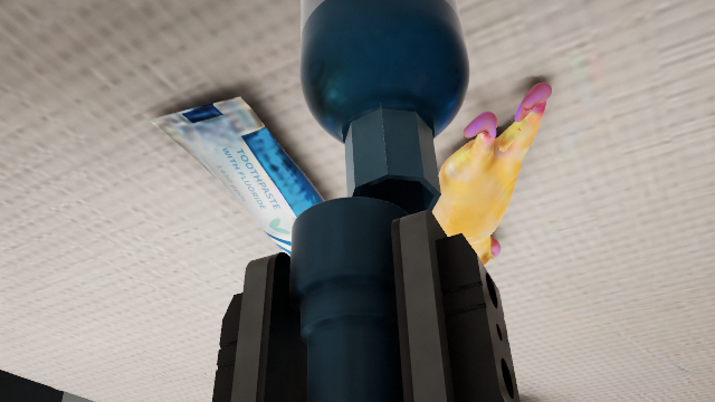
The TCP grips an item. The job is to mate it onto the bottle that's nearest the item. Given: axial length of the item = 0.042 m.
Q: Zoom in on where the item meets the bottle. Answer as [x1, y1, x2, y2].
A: [210, 32, 580, 402]
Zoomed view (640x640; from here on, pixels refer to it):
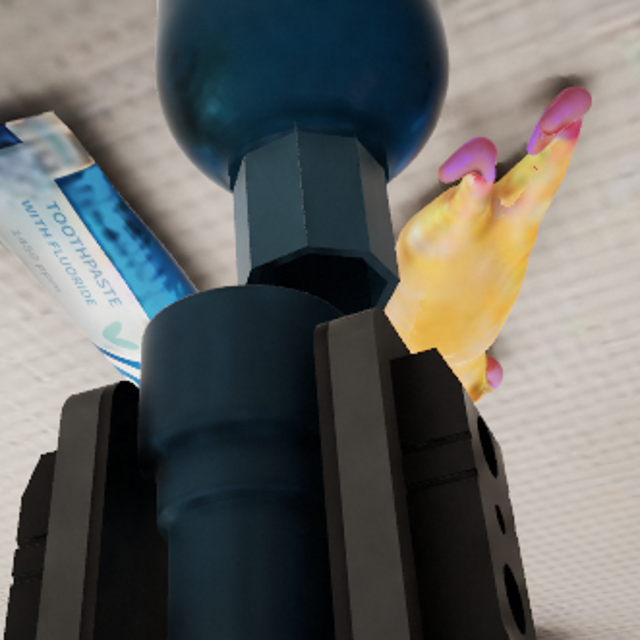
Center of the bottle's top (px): (318, 292)
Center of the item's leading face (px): (247, 338)
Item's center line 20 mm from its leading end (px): (257, 495)
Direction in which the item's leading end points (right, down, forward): [-0.06, -0.83, 0.56]
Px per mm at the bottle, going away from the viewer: 4.7
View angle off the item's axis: 58°

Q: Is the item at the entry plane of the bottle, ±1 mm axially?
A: No
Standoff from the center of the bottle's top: 4 mm
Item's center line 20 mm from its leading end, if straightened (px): (253, 496)
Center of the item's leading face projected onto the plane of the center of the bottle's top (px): (246, 310)

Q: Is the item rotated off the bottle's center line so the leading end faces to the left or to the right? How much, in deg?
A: 1° left

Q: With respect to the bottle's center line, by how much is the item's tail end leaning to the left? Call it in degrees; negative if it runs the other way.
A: -1

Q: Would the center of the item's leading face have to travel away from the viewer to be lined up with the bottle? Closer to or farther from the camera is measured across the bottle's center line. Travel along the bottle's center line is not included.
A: No

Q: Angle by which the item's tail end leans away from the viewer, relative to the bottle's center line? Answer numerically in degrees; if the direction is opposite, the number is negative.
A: 0
